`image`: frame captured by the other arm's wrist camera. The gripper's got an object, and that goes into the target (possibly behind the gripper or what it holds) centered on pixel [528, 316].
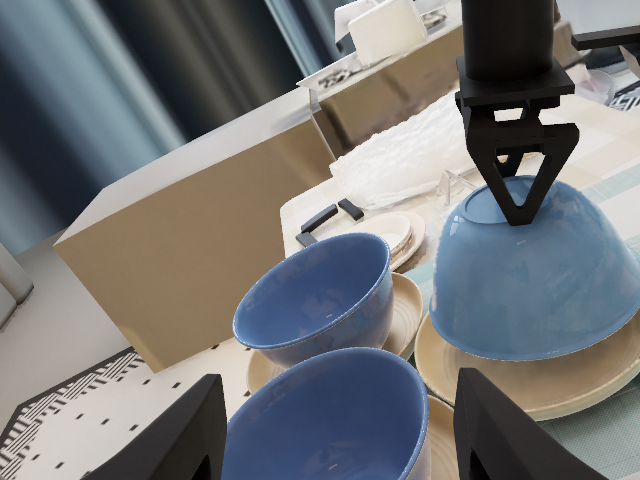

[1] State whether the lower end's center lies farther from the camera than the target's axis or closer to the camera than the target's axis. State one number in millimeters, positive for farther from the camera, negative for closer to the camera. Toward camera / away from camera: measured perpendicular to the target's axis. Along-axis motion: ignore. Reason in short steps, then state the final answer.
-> Lower end at (530, 289), target at (528, 316)
Gap along the axis ≈ 11.7 mm
Pushed straight in, it lands at (535, 300)
Its miss has a component of 13.3 px farther from the camera
Scale that way ≈ 0.76 px/mm
Offset = 13.3 / 0.76 = 17.5 mm
Final answer: 17.5
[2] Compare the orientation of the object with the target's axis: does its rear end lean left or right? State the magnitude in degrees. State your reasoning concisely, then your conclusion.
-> Lower end at (530, 289)
50 mm back along its center line: (517, 239)
If it were straight, that would be at (510, 241)
The difference has a component of 7.5 px right
At about 1.32 px/mm, that's 7.5 / 1.32 = 5.7 mm
Its rear end leans asin(5.7 / 50) = 7° that way, so its lower end points left
Final answer: 7 degrees right
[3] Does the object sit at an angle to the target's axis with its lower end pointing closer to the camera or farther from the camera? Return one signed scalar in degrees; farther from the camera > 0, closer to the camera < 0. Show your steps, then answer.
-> If it were straight, the object would be seen about 54° from end-on
It's seen about 54° from end-on
Its rear end leans 54 - 54 = 0°
Final answer: 0
